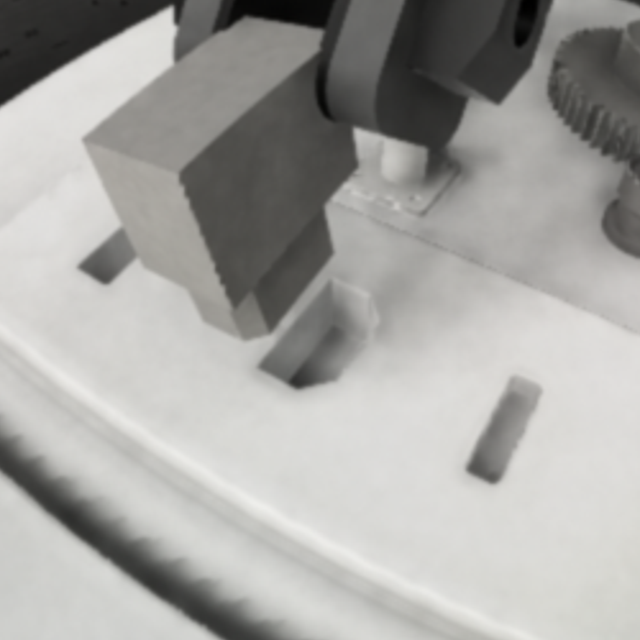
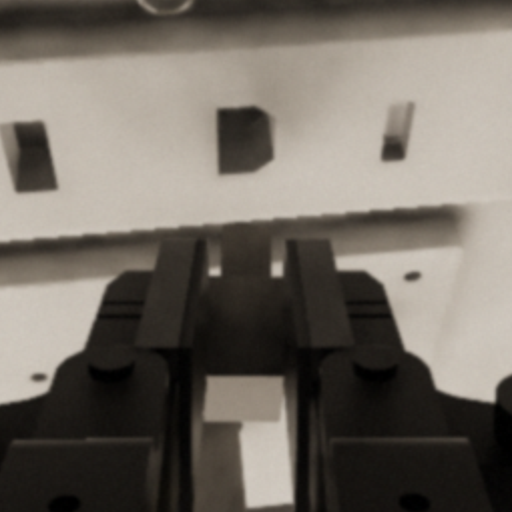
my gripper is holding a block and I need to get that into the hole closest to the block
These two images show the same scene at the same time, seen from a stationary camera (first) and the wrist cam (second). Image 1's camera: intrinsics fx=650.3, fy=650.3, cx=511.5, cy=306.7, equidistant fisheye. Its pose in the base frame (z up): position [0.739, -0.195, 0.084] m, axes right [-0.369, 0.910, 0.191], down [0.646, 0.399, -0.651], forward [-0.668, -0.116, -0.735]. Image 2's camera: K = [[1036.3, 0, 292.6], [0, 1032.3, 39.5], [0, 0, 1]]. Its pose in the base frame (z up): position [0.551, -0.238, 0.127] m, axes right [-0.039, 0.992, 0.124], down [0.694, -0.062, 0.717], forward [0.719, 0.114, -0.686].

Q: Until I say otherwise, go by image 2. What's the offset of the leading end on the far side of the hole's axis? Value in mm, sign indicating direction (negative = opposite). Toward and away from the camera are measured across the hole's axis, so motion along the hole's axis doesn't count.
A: 7.3
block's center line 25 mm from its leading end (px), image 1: [215, 88]
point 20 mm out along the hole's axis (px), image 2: [258, 238]
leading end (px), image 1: [274, 280]
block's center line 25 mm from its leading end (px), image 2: [243, 394]
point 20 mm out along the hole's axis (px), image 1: [322, 224]
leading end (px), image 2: [245, 247]
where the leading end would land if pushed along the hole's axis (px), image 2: [237, 168]
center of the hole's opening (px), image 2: [246, 141]
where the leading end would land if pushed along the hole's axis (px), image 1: [285, 368]

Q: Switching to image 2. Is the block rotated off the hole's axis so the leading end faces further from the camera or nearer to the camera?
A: nearer

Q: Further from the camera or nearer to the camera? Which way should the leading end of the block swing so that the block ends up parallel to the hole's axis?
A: further
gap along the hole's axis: 16.7 mm
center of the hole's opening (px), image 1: [326, 334]

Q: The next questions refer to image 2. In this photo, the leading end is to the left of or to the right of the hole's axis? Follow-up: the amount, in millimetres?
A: left, 2.2 mm

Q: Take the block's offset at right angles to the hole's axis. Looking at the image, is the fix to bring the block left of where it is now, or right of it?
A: The fix is to bring it right.
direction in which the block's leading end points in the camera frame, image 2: [-0.01, -0.79, 0.61]
